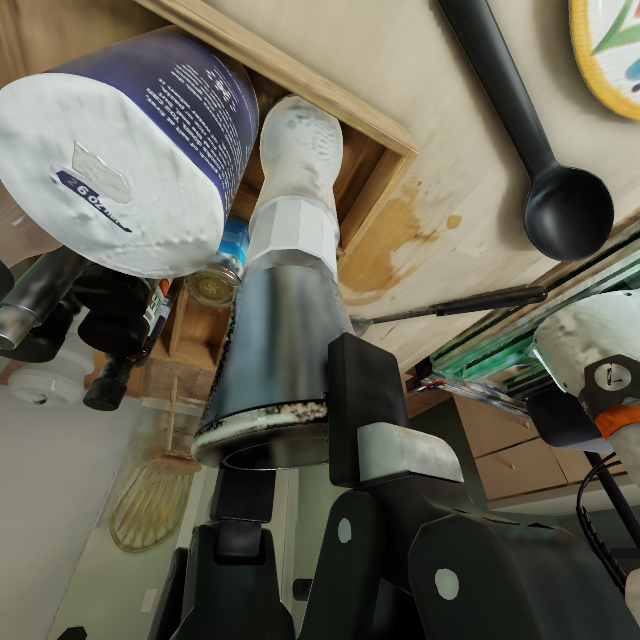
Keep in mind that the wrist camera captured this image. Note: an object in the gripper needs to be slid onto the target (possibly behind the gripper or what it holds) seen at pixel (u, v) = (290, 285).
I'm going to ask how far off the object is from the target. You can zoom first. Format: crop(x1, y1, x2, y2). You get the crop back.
crop(160, 120, 510, 470)
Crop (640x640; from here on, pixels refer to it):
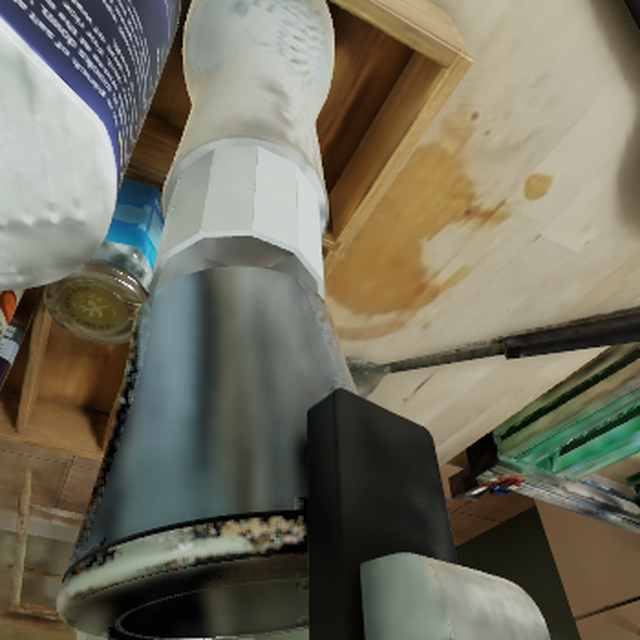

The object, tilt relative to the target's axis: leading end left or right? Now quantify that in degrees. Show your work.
Leading end at (234, 336)
50 mm back along its center line: (249, 545)
If it were straight, that would be at (217, 538)
The difference has a component of 32.4 px right
At about 5.44 px/mm, that's 32.4 / 5.44 = 6.0 mm
Its rear end leans asin(6.0 / 50) = 7° that way, so its leading end points left
So: 7 deg left

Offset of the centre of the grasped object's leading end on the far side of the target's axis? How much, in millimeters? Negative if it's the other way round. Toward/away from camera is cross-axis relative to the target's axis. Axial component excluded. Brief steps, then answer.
Leading end at (234, 336), target at (238, 302)
Gap along the axis ≈ 5.3 mm
Pushed straight on, it lands at (236, 321)
Its miss has a component of 19.2 px to the far side
Scale that way ≈ 2.96 px/mm
Offset = 19.2 / 2.96 = 6.5 mm
So: +6.5

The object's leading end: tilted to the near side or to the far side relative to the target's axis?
Near side

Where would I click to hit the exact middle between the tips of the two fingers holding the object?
(256, 470)

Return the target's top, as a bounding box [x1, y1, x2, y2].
[151, 231, 323, 357]

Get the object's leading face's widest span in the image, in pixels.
201

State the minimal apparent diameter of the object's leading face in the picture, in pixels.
124

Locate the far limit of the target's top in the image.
(233, 358)

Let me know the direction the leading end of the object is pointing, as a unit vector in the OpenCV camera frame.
[-0.11, -0.82, 0.57]

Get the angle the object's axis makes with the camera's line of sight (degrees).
52
